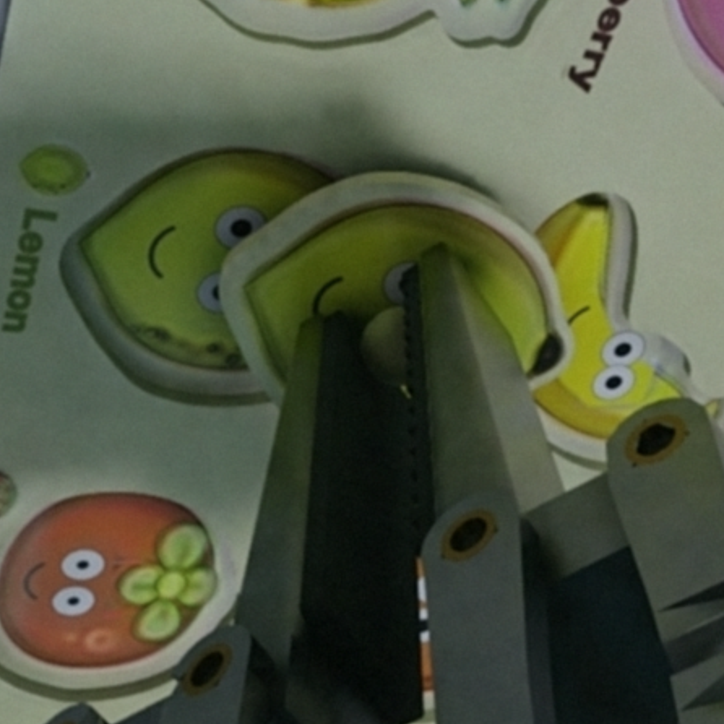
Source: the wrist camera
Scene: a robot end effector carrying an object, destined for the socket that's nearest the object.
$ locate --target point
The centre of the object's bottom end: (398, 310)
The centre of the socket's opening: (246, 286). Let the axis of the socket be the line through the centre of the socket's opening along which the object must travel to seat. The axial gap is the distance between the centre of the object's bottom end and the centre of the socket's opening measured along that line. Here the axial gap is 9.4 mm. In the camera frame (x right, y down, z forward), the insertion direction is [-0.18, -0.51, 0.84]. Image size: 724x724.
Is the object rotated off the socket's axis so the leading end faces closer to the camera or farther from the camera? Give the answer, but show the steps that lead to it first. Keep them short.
Leading end at (398, 310)
10 mm back along its center line: (403, 348)
If it were straight, that would be at (412, 350)
The difference has a component of 3.9 px closer to the camera
At about 5.1 px/mm, that's 3.9 / 5.1 = 0.8 mm
Its tail end leans asin(0.8 / 10) = 5° that way, so its leading end points farther from the camera
=> farther
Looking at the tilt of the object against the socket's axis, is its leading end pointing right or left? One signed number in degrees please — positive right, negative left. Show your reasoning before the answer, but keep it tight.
Leading end at (398, 310)
10 mm back along its center line: (403, 348)
If it were straight, that would be at (412, 350)
The difference has a component of 8.2 px left
At about 6.64 px/mm, that's 8.2 / 6.64 = 1.2 mm
Its tail end leans asin(1.2 / 10) = 7° that way, so its leading end points right
=> 7
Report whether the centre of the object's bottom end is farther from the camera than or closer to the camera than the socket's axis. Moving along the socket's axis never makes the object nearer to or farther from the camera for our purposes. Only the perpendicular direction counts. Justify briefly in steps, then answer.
Leading end at (398, 310), socket at (246, 286)
Gap along the axis ≈ 9.4 mm
Pushed straight in, it lands at (386, 276)
Its miss has a component of 26.9 px farther from the camera
Scale that way ≈ 4.96 px/mm
Offset = 26.9 / 4.96 = 5.4 mm
=> farther
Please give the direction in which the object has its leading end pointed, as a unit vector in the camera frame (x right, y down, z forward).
[-0.04, -0.47, 0.88]
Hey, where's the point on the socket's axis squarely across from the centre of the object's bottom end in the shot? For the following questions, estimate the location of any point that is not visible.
(252, 321)
